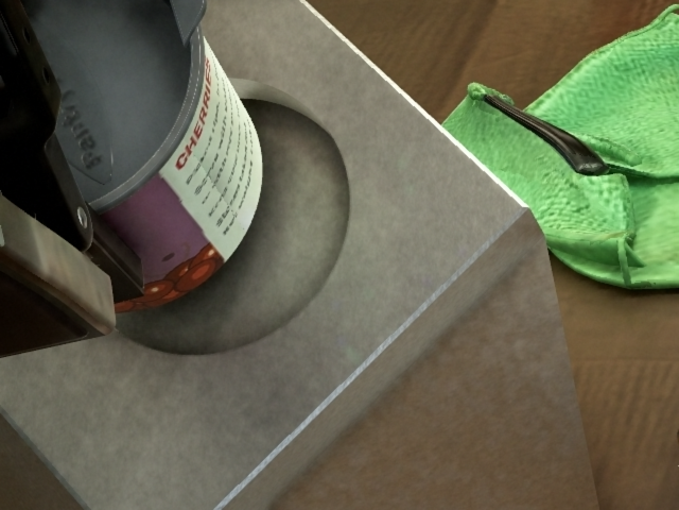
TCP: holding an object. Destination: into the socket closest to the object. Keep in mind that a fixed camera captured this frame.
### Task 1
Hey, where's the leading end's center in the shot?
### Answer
(131, 183)
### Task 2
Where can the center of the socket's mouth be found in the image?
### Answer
(206, 213)
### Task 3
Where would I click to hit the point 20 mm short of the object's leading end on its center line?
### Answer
(98, 148)
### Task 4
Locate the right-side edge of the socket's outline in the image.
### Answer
(350, 199)
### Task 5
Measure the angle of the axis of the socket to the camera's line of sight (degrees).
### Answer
28°
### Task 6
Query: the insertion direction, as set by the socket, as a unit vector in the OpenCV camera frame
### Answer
[0.27, 0.33, 0.91]
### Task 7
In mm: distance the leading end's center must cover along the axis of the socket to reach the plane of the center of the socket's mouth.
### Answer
2.9 mm
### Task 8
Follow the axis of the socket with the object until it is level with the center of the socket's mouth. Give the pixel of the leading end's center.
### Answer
(136, 188)
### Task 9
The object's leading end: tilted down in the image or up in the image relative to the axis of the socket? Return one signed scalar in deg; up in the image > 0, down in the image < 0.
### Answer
-1
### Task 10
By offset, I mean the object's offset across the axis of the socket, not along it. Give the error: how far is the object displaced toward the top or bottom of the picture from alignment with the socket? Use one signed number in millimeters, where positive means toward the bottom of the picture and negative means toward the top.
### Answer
-7.8 mm
